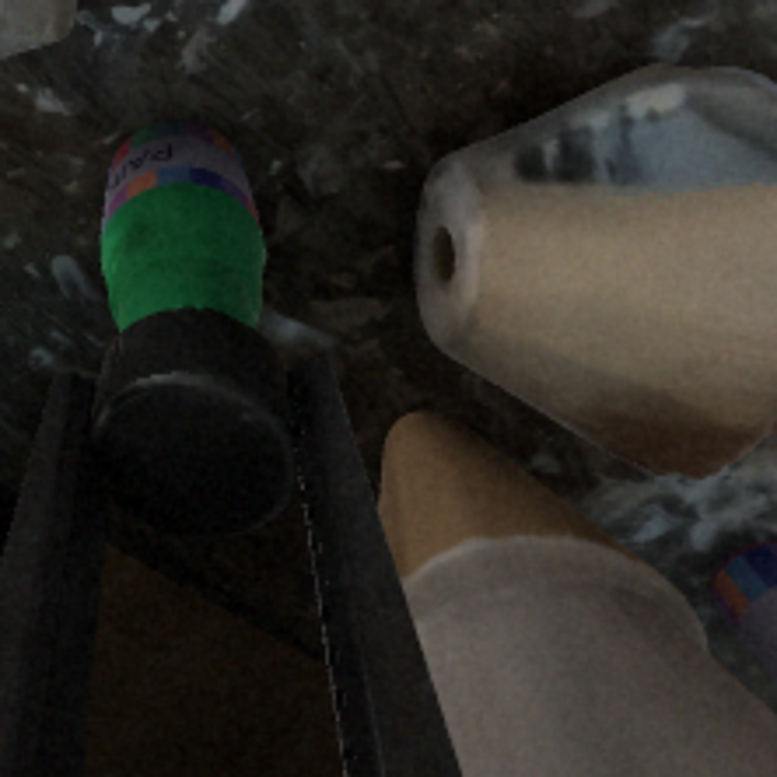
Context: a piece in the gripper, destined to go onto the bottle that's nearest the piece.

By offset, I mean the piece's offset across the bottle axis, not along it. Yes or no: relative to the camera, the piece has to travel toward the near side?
Yes
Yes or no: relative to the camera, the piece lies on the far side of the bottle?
Yes
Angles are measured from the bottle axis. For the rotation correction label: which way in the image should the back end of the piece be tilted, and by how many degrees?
Right, 5°
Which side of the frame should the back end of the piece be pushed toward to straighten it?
Right
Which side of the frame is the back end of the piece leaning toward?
Left
